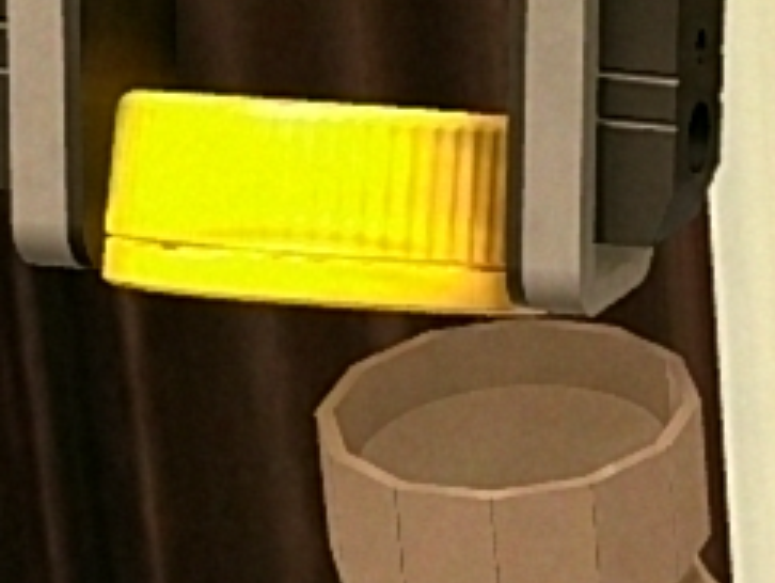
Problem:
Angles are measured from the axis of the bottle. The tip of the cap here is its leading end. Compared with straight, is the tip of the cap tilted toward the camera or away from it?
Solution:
The tip is tilted 24.4° toward the camera.
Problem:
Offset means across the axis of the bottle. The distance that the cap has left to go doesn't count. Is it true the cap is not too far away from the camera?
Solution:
No
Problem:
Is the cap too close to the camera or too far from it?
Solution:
Too far
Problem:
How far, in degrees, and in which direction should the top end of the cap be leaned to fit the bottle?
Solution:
9.2° to the left
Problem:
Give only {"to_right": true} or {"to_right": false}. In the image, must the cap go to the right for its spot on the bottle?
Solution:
{"to_right": true}
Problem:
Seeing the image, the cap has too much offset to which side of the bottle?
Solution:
The left
